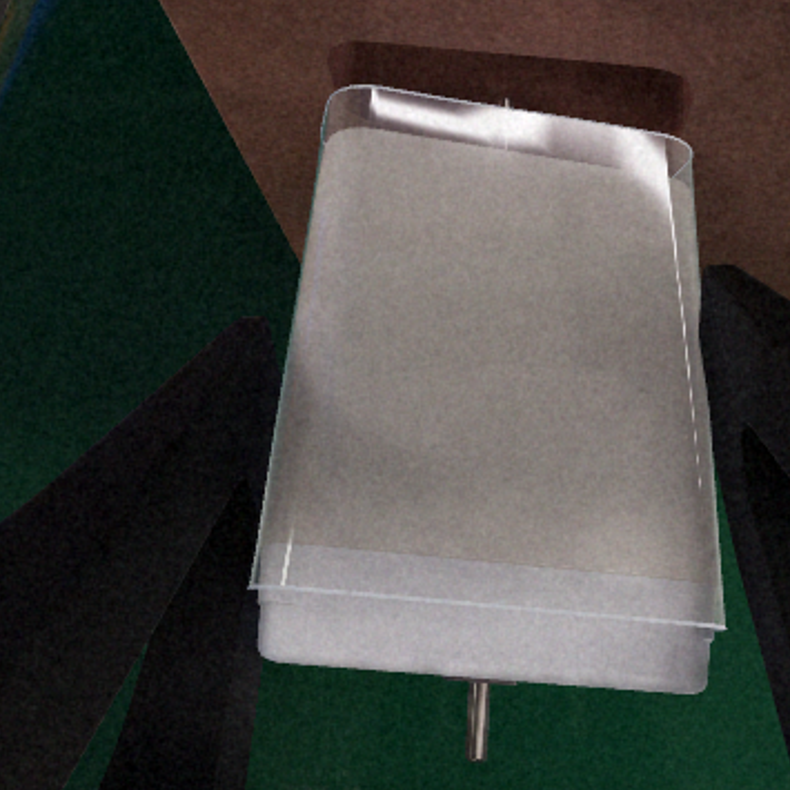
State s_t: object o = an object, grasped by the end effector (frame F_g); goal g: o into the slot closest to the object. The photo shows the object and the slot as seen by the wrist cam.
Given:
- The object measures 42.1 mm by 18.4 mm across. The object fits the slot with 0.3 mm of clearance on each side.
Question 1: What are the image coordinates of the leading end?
(506, 100)
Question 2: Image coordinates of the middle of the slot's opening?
(506, 98)
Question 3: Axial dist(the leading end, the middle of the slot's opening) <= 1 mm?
yes
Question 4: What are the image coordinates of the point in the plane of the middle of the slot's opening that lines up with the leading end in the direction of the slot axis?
(506, 97)
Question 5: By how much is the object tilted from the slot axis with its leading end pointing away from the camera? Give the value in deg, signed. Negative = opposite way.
0
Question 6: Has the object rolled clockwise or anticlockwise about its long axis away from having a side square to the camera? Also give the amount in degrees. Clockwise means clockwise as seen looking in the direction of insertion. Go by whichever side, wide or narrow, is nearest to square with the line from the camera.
clockwise, 13 degrees
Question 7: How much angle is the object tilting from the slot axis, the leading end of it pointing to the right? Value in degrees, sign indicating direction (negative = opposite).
-4
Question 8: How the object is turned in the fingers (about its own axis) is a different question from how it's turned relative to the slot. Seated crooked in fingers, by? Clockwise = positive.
+15°
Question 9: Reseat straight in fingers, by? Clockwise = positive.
-15°
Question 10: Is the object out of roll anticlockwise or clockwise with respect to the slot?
clockwise
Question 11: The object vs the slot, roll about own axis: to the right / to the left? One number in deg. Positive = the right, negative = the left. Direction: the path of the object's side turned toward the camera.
15
